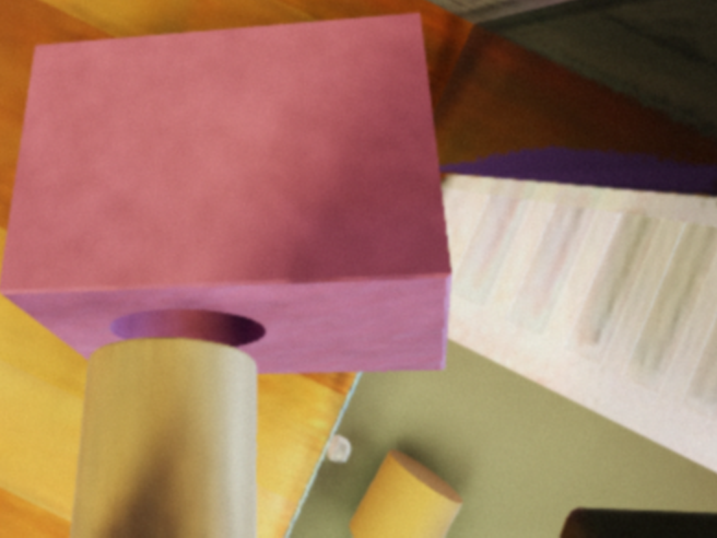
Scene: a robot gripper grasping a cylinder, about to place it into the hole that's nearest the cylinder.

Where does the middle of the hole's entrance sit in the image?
(187, 330)
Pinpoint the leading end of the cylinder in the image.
(172, 361)
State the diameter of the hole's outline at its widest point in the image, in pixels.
156
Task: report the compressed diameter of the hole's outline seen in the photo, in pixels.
40
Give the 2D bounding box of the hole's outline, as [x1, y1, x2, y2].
[109, 309, 265, 349]
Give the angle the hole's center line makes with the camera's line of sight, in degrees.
76
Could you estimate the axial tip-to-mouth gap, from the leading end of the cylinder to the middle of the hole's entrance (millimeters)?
10
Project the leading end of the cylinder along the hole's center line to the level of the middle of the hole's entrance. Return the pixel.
(175, 304)
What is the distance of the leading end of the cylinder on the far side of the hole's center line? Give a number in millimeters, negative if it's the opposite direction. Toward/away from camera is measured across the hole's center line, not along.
-18
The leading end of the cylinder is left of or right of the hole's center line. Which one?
Left
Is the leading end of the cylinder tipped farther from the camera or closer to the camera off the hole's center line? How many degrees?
3° farther
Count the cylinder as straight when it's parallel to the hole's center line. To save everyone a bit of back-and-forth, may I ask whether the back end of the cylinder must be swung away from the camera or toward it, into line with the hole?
Away
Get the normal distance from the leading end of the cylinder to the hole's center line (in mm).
18
